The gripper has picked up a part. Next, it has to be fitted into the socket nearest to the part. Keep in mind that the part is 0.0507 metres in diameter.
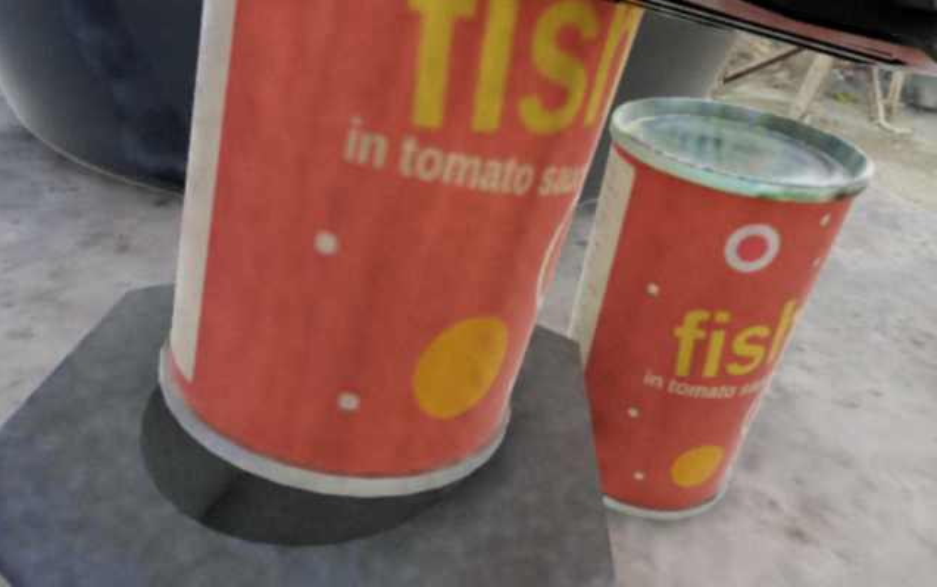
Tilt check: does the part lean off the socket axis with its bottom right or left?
Left
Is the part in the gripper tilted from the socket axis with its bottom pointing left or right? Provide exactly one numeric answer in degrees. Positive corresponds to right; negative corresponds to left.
-11
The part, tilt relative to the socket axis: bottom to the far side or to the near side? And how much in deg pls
Near side, 7°
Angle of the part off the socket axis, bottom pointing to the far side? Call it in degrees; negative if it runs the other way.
-7
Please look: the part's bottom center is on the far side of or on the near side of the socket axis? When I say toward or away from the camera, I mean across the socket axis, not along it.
Near side
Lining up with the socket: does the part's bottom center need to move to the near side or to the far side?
Far side
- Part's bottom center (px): (344, 377)
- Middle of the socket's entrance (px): (322, 403)
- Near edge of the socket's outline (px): (321, 546)
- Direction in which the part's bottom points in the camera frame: [-0.26, 0.88, 0.39]
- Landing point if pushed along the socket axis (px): (344, 415)
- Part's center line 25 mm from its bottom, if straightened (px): (344, 229)
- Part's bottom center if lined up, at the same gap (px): (321, 365)
